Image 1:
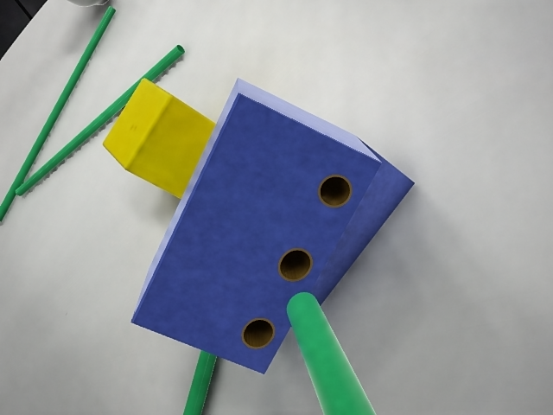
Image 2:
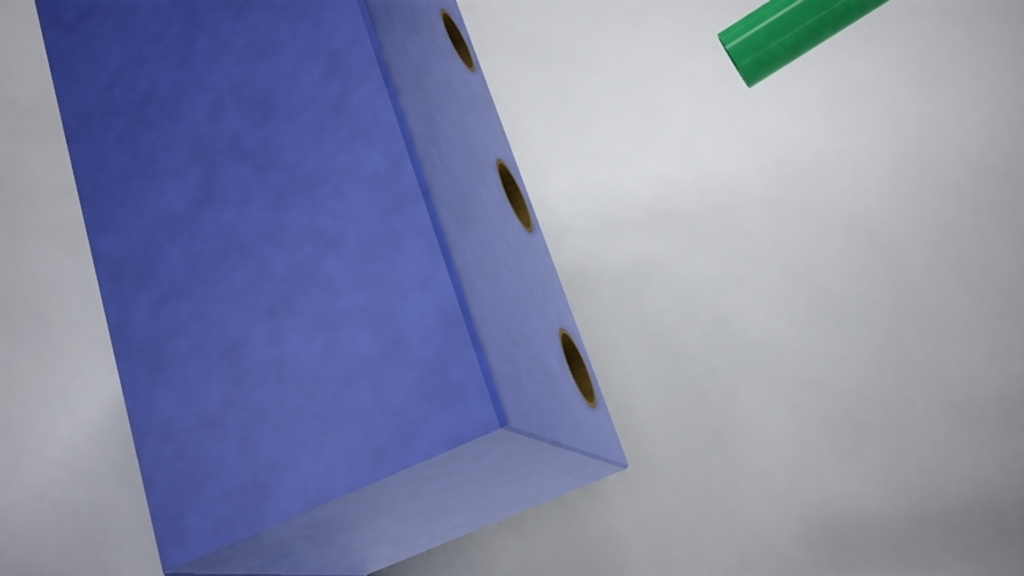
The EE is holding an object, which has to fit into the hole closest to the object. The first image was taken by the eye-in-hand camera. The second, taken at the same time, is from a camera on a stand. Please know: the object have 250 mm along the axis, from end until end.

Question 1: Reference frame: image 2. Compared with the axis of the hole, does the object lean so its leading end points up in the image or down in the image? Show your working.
Leading end at (733, 61)
10 mm back along its center line: (799, 20)
If it were straight, that would be at (803, 27)
The difference has a component of 7.9 px up in the image
At about 7.61 px/mm, that's 7.9 / 7.61 = 1.0 mm
Its tail end leans asin(1.0 / 10) = 6° that way, so its leading end points down in the image
Final answer: Down

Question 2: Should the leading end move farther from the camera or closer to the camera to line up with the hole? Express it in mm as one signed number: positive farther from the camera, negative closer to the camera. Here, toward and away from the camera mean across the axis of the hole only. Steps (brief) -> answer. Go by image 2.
Image 2: leading end at (733, 61), hole at (514, 195)
Image 1: leading end at (302, 307), hole at (295, 265)
Let g be the gap along the axis, d the offset away from image 2's camera, and s the offset downward in image 2
s ≈ -3.5 mm
In image 2 it looks 34.1 mm out along the axis: 0.98 g + 0.21 d = 34.1
In image 1 it looks -0.8 mm across the axis (right is positive): 0.97 d - 0.25 s = -0.8
Solving: g = 35.2 mm, d = -1.7 mm
Final answer: 1.7

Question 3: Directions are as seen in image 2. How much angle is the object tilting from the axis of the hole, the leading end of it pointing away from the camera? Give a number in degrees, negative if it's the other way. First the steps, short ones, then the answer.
If it were straight, the object would be seen about 90° from end-on
It's seen about 92° from end-on
Its tail end leans 92 - 90 = 2° farther from the camera, so its leading end points closer to the camera
Final answer: -2
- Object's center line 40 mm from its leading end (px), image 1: (333, 386)
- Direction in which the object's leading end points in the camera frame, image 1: [-0.11, -0.21, 0.97]
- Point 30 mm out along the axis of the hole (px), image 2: (708, 102)
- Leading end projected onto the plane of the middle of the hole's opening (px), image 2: (501, 174)
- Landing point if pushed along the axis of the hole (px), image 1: (290, 254)
